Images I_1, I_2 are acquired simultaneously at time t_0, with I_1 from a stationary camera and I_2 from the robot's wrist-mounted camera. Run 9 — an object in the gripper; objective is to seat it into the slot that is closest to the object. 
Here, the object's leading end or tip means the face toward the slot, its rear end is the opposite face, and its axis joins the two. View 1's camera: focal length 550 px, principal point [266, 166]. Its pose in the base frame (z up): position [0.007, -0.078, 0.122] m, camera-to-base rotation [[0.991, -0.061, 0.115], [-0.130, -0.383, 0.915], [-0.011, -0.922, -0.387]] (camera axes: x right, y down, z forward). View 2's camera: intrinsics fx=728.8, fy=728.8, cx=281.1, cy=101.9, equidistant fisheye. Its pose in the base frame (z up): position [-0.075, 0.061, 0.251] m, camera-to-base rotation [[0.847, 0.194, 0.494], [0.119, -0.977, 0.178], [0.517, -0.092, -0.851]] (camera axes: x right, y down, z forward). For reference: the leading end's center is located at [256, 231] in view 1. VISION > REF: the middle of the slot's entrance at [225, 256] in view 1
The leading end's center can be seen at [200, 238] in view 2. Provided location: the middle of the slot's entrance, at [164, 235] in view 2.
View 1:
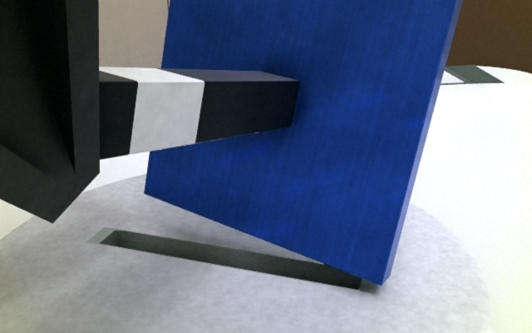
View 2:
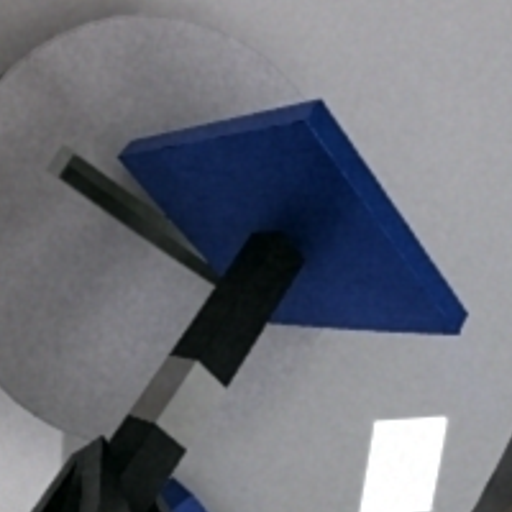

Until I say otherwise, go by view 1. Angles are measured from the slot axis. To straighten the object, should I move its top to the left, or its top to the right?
Top to the left
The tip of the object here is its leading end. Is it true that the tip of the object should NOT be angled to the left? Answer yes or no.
yes
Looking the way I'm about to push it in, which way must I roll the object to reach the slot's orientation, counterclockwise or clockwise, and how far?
Counterclockwise, 11°.
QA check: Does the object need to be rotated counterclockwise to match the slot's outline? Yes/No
Yes
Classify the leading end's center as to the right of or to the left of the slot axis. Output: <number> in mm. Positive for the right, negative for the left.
8.9
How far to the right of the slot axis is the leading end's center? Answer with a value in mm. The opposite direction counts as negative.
8.9
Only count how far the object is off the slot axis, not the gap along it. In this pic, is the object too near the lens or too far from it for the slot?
Too far
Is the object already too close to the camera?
No
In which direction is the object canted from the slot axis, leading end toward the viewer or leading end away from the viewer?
Toward
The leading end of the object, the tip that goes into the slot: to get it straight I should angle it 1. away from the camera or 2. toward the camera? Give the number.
1
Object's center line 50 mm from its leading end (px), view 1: [290, 52]
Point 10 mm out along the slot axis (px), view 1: [224, 225]
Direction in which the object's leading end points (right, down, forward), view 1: [-0.18, 0.95, 0.25]
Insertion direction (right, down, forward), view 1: [0.01, 0.92, 0.39]
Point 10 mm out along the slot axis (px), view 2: [177, 237]
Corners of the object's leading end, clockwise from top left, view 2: [130, 139], [273, 306], [262, 323], [115, 157]
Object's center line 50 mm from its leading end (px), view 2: [318, 234]
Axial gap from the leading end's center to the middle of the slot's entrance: 6.9 mm
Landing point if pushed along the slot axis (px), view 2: [190, 236]
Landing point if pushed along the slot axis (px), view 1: [256, 253]
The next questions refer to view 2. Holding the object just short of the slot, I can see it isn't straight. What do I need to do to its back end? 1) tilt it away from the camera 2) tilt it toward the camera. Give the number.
2
